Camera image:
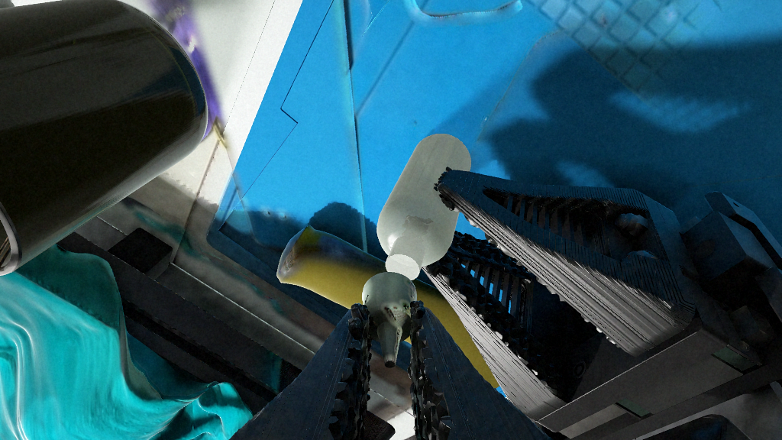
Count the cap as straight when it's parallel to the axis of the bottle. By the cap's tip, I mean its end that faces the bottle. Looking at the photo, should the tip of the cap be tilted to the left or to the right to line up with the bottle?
To the right.

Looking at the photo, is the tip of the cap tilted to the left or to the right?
To the left.

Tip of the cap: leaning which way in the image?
Left

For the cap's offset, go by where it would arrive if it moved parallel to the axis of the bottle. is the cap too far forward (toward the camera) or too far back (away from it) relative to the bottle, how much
too far forward, 3.1 mm

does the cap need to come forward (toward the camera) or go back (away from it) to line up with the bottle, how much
back, 3.1 mm

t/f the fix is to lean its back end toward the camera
false

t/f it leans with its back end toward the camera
true
